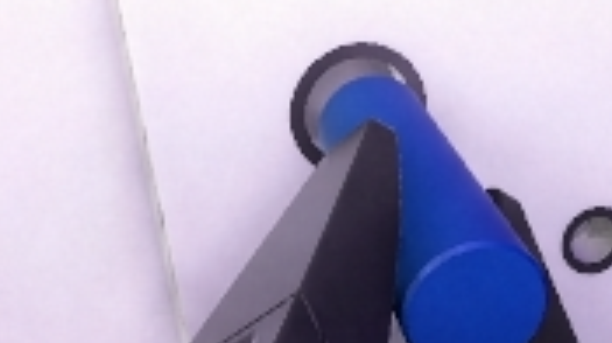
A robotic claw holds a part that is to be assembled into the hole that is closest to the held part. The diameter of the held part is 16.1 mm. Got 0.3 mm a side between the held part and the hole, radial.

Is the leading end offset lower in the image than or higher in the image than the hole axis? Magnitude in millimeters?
0.2 mm lower
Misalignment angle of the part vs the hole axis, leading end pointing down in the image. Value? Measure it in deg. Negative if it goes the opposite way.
-5
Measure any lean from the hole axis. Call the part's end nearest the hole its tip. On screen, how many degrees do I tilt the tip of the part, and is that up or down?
5°, down
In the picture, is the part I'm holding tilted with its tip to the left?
No
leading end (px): [370, 124]
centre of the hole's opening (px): [359, 111]
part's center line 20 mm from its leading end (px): [405, 184]
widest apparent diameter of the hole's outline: 111 px
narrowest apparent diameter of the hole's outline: 101 px
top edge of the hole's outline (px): [359, 57]
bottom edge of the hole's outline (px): [358, 164]
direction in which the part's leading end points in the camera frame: [-0.19, -0.33, 0.92]
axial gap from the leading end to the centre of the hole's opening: 6.0 mm
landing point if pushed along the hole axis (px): [360, 112]
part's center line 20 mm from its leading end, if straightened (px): [411, 171]
